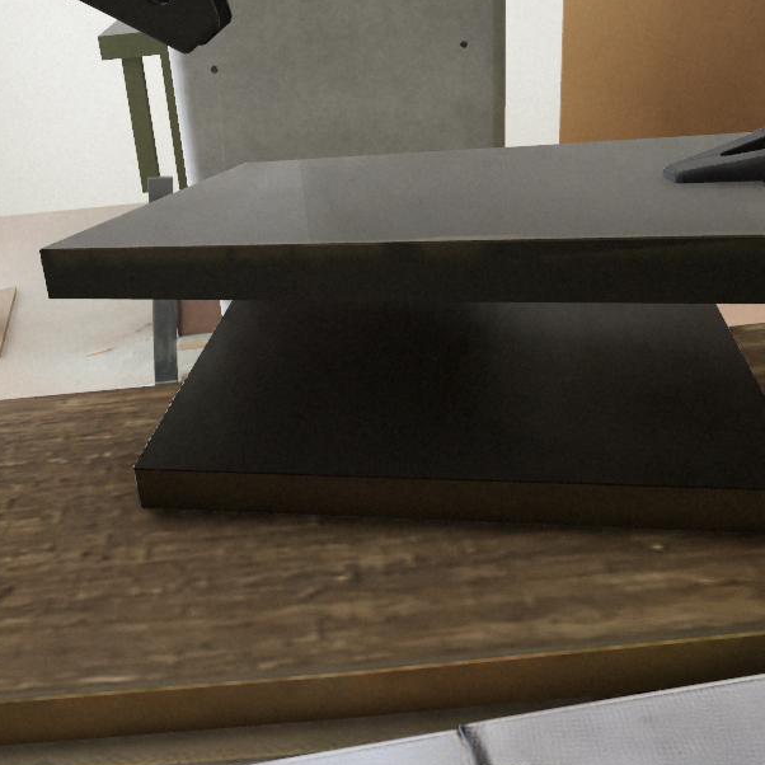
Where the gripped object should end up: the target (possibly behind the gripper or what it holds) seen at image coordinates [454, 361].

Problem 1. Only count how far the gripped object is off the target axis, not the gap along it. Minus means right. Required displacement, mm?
-9.0 mm
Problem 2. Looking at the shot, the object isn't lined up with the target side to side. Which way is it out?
Left
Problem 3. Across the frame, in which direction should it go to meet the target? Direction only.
right
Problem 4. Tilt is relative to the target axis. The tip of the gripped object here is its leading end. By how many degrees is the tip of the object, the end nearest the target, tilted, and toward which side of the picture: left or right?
2° to the right
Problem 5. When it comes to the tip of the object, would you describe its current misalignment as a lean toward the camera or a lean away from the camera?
Toward
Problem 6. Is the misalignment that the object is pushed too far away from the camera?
Yes
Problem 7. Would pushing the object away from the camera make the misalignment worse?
Yes
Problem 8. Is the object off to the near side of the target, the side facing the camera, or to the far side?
far
